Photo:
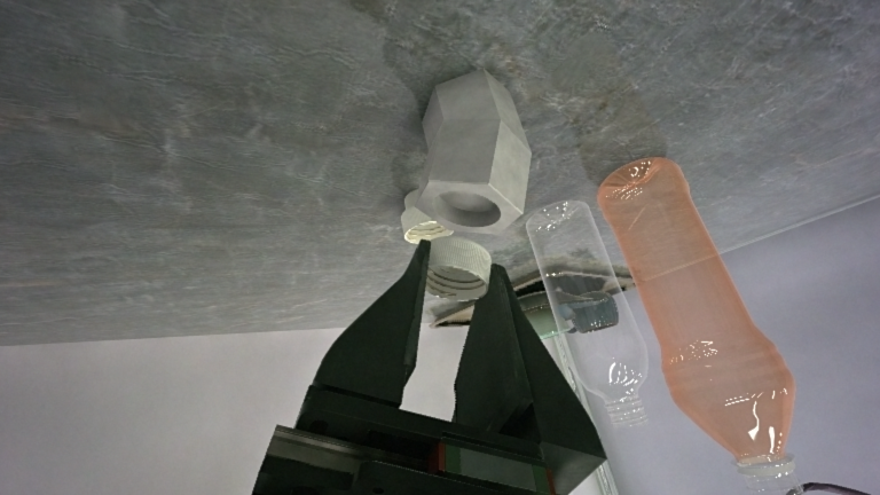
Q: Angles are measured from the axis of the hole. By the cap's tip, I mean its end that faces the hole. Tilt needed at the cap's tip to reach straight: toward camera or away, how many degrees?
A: Toward, 9°
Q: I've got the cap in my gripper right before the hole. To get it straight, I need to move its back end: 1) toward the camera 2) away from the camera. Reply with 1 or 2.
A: 2
